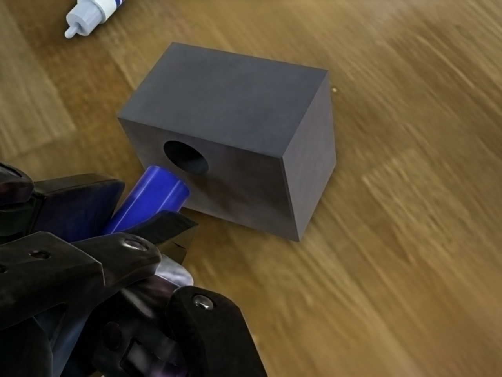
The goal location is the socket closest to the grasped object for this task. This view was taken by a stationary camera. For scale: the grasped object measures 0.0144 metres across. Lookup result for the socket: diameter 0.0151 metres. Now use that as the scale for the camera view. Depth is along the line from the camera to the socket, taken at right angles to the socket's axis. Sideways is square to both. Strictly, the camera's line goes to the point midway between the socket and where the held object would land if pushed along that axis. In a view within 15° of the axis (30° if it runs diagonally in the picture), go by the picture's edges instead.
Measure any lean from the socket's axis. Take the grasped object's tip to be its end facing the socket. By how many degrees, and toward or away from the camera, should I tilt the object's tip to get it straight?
7 degrees, away from the camera.

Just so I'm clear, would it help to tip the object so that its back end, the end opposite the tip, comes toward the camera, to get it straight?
Yes

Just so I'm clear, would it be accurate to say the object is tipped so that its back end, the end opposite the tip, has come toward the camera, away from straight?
No

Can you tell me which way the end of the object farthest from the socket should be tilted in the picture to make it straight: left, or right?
Right

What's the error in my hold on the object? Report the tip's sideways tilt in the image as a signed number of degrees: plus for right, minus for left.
2°

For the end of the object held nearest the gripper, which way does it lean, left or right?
left

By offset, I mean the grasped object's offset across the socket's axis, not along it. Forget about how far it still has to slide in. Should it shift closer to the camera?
Yes

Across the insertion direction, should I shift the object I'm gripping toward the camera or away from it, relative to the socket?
I should shift it toward the camera.
